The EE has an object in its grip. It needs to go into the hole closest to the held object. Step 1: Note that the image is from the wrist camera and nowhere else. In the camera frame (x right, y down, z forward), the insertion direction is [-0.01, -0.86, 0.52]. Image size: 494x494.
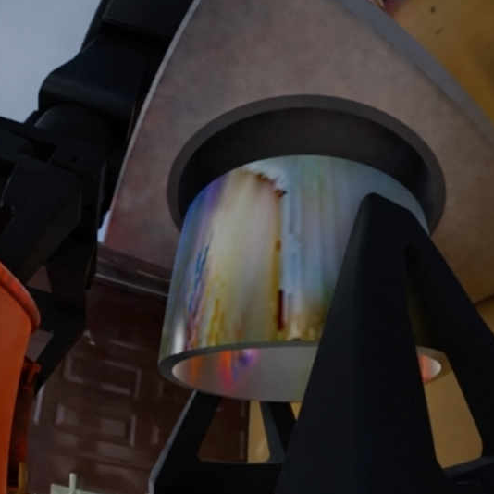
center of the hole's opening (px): [306, 219]
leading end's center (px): [304, 247]
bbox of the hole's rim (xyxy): [177, 107, 434, 282]
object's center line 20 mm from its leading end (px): [305, 300]
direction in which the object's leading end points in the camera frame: [-0.03, -0.87, 0.50]
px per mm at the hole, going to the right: 3.1
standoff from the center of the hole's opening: 4 mm
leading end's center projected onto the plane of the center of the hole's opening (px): [305, 239]
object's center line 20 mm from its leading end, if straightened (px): [304, 299]
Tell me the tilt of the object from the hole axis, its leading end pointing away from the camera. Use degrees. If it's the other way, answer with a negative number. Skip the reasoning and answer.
-1.3
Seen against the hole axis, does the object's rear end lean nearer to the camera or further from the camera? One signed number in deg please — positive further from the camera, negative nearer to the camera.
1.3
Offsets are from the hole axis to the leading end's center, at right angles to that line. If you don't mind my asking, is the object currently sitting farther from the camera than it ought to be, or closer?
farther
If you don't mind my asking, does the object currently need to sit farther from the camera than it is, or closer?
closer
